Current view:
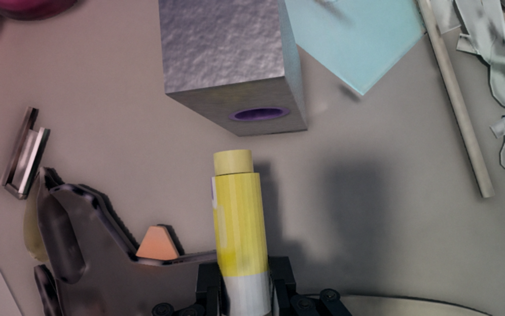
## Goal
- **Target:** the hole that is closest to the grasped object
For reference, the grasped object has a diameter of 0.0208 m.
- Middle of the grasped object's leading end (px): (232, 152)
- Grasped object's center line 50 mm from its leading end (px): (243, 272)
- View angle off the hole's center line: 78°
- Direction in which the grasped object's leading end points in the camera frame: [-0.10, -0.99, 0.10]
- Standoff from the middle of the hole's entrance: 16.2 mm
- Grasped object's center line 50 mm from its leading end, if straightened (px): (242, 272)
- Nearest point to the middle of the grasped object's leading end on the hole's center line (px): (262, 150)
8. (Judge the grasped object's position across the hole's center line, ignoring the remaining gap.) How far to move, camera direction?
4.0 mm away from the camera.
